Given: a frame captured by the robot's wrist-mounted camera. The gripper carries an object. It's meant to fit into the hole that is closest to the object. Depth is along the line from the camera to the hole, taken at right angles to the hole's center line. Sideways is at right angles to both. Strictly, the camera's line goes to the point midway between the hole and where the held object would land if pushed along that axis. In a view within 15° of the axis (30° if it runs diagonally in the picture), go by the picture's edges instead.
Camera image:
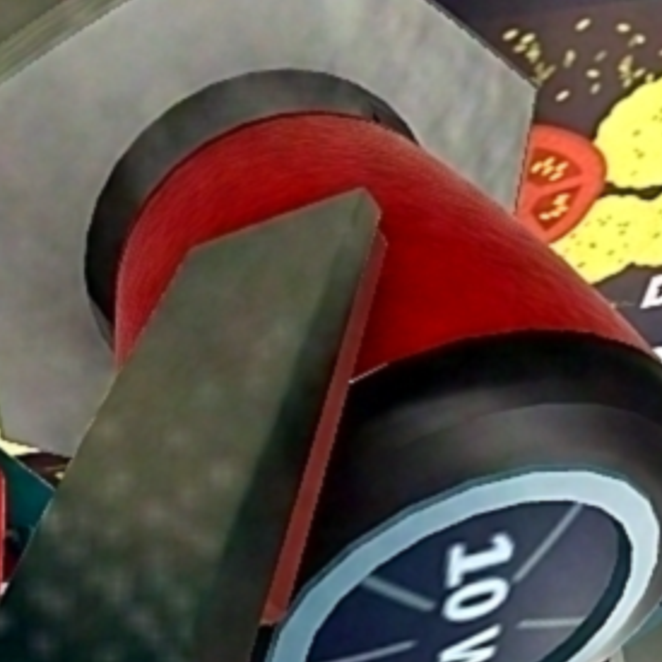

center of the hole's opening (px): (273, 253)
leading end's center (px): (298, 284)
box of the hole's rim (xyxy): [85, 70, 437, 407]
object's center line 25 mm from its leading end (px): (331, 348)
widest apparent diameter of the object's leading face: 357 px
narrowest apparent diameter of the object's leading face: 307 px
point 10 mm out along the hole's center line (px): (291, 274)
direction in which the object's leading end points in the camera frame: [-0.27, -0.53, 0.80]
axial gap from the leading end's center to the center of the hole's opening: 7.2 mm
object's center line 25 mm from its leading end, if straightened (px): (350, 347)
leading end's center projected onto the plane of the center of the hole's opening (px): (286, 269)
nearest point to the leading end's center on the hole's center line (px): (286, 268)
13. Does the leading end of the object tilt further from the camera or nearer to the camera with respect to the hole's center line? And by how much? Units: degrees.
5° further
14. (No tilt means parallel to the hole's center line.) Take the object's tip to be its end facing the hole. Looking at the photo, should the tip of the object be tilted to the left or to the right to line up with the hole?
To the left.
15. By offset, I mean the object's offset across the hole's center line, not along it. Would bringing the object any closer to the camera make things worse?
No
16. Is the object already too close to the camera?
No
